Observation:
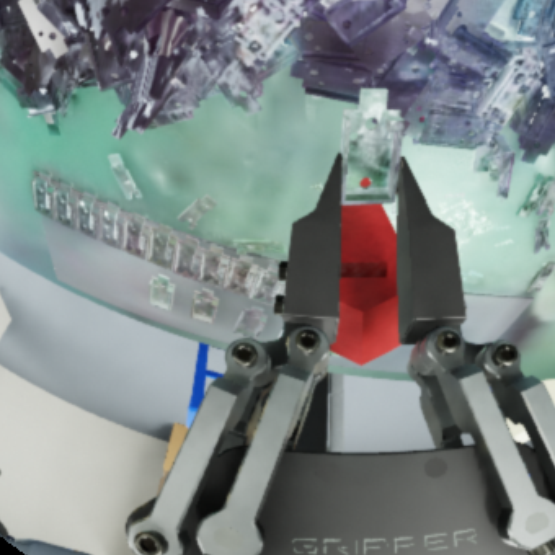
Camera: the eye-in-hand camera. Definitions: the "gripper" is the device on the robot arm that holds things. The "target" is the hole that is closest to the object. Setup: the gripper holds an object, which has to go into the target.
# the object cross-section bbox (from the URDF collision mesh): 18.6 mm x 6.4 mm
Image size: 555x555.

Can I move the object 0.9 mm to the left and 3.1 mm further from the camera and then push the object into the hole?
No. That move goes the wrong way. Tilt the object's rear end 3° to the left and 12° nearer to the camera, pivoting on its leading end. Turn it 10° clockwise, as seen from its rear end. Shift the object 0.9 mm to the left and 3.1 mm nearer to the camera. Then slide it straight in.

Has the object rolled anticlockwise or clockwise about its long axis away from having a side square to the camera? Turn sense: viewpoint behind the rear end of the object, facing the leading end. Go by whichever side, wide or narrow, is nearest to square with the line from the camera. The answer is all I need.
anticlockwise

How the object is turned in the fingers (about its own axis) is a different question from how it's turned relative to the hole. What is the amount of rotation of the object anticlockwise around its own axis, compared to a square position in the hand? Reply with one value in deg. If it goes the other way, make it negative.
10

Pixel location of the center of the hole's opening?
(361, 269)

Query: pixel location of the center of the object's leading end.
(365, 200)

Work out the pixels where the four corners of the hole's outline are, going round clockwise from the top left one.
(334, 262), (387, 261), (389, 277), (334, 277)

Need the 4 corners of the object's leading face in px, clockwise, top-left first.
(336, 196), (390, 194), (395, 203), (340, 205)

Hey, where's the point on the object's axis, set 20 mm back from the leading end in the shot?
(371, 144)

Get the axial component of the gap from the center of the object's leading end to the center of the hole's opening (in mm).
32.6

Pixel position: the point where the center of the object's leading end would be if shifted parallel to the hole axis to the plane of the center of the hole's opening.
(364, 263)

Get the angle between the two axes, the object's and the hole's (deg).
13
